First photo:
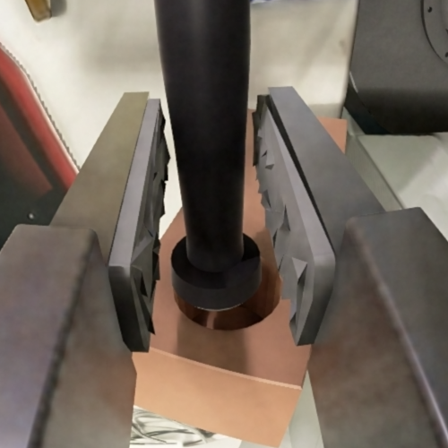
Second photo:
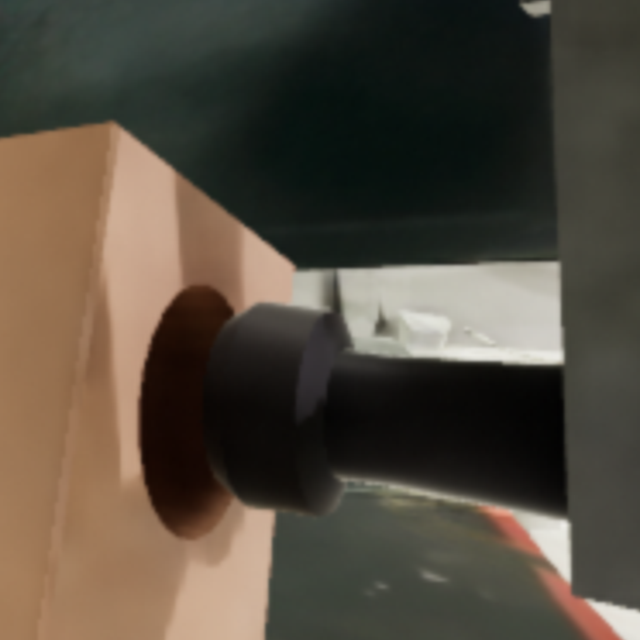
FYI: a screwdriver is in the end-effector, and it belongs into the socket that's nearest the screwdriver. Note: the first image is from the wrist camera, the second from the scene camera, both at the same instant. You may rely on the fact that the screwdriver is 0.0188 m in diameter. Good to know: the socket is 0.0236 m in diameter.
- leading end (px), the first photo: [216, 281]
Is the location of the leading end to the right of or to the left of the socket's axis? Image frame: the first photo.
left
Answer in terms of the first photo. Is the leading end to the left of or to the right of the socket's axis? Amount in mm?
left, 2.3 mm
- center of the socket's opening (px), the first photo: [227, 286]
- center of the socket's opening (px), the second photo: [201, 409]
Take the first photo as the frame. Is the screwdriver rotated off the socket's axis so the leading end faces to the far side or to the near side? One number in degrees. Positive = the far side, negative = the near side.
-1
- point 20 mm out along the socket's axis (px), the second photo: [444, 437]
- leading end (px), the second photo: [237, 400]
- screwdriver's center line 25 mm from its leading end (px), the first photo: [212, 190]
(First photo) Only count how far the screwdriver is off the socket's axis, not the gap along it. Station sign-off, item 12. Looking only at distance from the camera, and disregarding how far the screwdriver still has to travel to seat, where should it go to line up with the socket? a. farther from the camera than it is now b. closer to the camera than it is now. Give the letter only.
a
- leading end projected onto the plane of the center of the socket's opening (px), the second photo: [211, 397]
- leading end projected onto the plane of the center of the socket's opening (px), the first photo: [217, 289]
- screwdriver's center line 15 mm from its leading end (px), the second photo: [416, 423]
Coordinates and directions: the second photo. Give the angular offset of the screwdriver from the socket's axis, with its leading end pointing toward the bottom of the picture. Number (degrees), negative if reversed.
-1
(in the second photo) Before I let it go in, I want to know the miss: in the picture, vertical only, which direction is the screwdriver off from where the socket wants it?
Up
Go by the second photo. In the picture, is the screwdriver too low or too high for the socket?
It's too high in the picture.
